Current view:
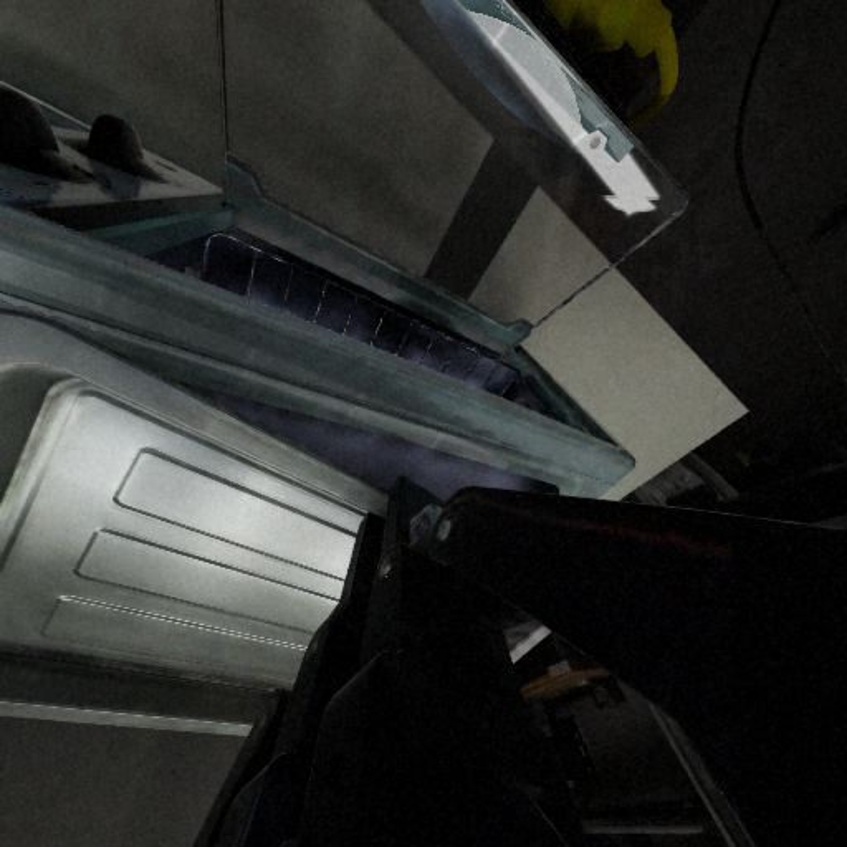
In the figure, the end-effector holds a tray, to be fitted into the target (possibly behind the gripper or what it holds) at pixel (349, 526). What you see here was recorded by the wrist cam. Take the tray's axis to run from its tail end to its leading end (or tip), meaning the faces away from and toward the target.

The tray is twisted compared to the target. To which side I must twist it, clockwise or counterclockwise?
Counterclockwise
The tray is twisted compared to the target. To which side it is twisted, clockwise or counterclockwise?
Clockwise
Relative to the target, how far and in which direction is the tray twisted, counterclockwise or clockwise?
It's twisted 13° clockwise.
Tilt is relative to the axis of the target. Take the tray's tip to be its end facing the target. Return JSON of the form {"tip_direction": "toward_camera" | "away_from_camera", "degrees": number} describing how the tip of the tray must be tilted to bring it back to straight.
{"tip_direction": "toward_camera", "degrees": 14}
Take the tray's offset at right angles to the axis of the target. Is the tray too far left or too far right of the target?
left
